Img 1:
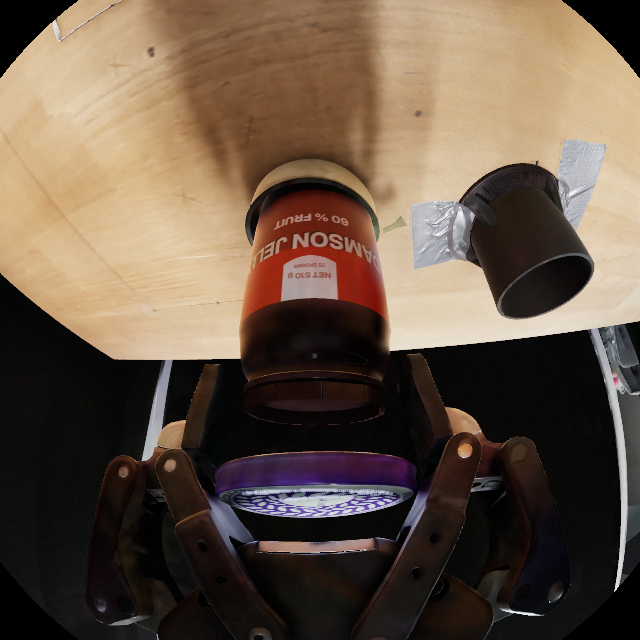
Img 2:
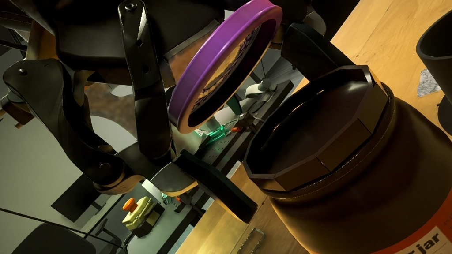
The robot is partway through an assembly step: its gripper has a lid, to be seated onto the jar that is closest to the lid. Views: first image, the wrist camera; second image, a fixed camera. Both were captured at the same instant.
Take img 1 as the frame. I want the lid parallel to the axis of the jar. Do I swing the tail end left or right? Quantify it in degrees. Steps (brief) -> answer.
Leading end at (316, 484)
10 mm back along its center line: (316, 512)
If it were straight, that would be at (316, 511)
The difference has a component of 0.6 px right
At about 3.05 px/mm, that's 0.6 / 3.05 = 0.2 mm
Its tail end leans asin(0.2 / 10) = 1° that way, so its leading end points left
So: 1° left

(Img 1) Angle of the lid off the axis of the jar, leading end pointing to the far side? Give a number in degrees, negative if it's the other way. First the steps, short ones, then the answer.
If it were straight, the lid would be seen about 94° from end-on
It's seen about 76° from end-on
Its tail end leans 94 - 76 = 18° to the near side, so its leading end points to the far side
So: 18

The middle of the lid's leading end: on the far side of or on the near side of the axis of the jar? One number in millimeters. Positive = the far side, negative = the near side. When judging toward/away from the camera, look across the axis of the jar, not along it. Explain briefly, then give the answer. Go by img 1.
Img 1: leading end at (316, 484), jar at (315, 415)
Img 2: leading end at (232, 77), jar at (298, 118)
Let g be the gap along the axis, d the offset away from img 1's camera, and s the offset to the right in img 1
s ≈ 0.1 mm
In img 1 it looks 24.2 mm out along the axis: 0.98 g + 0.17 d = 24.2
In img 2 it looks 32.3 mm out along the axis: 0.92 g - 0.34 d + 0.18 s = 32.3
Solving: g = 28.0 mm, d = -19.1 mm
So: -19.1
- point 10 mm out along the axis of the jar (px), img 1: (315, 438)
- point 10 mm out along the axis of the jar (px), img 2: (281, 100)
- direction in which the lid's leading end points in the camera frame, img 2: [0.75, 0.65, -0.09]
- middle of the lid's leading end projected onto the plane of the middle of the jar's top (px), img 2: (274, 120)
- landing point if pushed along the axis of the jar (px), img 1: (315, 406)

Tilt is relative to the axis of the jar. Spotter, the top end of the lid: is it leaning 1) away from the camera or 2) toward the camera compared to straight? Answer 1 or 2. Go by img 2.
1

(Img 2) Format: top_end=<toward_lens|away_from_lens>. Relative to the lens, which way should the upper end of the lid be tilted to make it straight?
top_end=toward_lens
